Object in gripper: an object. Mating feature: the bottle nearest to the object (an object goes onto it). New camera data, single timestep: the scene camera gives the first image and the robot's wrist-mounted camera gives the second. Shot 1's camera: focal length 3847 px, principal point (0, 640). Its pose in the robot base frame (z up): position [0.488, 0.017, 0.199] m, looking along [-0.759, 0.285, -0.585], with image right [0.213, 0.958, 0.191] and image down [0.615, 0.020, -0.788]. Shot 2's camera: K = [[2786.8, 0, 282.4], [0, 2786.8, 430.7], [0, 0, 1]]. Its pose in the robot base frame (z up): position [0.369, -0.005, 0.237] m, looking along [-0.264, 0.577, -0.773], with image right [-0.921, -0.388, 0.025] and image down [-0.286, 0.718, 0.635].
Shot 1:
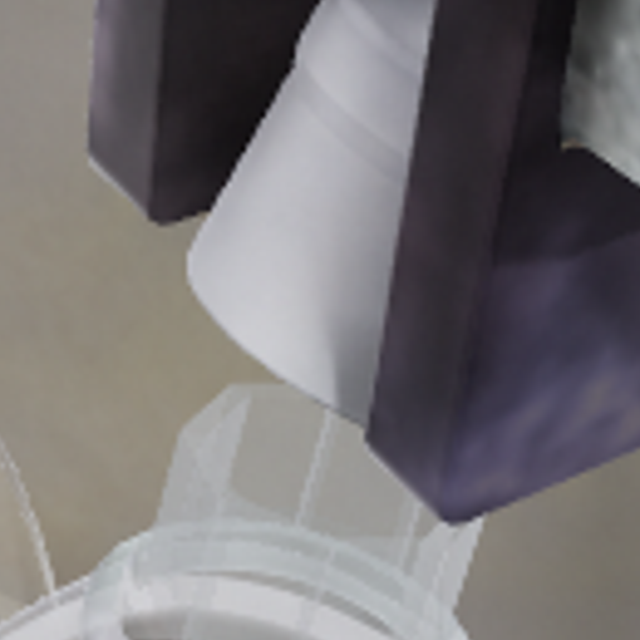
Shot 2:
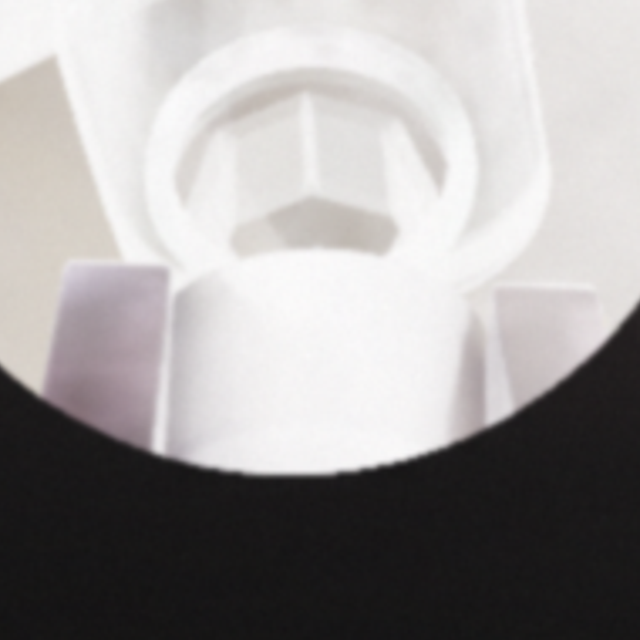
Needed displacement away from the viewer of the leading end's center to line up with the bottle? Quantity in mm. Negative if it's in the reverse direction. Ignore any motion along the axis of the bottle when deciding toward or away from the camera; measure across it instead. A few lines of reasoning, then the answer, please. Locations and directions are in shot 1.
Shot 1: leading end at (367, 352), bottle at (335, 464)
Shot 2: leading end at (317, 352), bottle at (317, 286)
Let g be the gap along the axis, d the offset away from shot 1's camera, and s the offset to the right in shot 1
s ≈ -0.1 mm
In shot 1 it looks 6.6 mm out along the axis: 0.85 g + 0.53 d = 6.6
In shot 2 it looks -0.2 mm across the axis (right is positive): 0.62 d - 0.78 s = -0.2
Solving: g = 8.0 mm, d = -0.4 mm
=> 0.4
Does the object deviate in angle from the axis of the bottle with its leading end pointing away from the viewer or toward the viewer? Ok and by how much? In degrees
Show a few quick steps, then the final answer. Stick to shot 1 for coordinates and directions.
If it were straight, the object would be seen about 60° from end-on
It's seen about 71° from end-on
Its rear end leans 71 - 60 = 11° away from the viewer, so its leading end points toward the viewer
=> Toward, 11°
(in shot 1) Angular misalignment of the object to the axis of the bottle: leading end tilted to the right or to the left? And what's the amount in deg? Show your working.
Leading end at (367, 352)
10 mm back along its center line: (452, 202)
If it were straight, that would be at (412, 200)
The difference has a component of 38.5 px to the right
At about 18.26 px/mm, that's 38.5 / 18.26 = 2.1 mm
Its rear end leans asin(2.1 / 10) = 12° that way, so its leading end points to the left
=> Left, 12°
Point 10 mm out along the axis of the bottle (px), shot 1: (378, 319)
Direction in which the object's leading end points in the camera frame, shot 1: [-0.42, 0.80, 0.43]
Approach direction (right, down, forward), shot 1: [-0.19, 0.79, 0.58]
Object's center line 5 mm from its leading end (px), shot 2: (317, 413)
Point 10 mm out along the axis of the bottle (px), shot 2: (322, 375)
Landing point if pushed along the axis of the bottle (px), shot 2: (313, 282)
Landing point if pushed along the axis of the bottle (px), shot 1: (333, 468)
